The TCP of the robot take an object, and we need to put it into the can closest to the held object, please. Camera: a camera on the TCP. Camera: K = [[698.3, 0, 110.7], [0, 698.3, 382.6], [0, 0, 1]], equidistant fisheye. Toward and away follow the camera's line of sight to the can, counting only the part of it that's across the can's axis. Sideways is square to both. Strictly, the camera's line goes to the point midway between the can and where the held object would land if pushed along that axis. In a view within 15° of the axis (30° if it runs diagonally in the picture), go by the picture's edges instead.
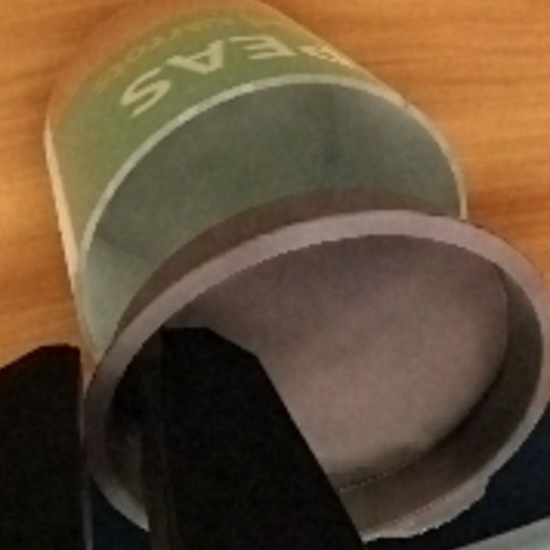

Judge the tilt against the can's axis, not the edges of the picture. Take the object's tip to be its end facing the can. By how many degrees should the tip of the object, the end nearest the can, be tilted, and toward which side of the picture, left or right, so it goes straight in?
7.1° to the left

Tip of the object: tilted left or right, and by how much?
Right by 7.1°

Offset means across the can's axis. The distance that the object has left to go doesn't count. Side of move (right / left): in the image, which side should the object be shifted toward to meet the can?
Right

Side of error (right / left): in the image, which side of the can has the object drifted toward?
Left

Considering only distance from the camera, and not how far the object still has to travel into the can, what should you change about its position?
Move it closer to the camera

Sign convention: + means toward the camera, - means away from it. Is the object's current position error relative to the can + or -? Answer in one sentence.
The error is -.

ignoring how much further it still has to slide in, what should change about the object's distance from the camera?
make it closer
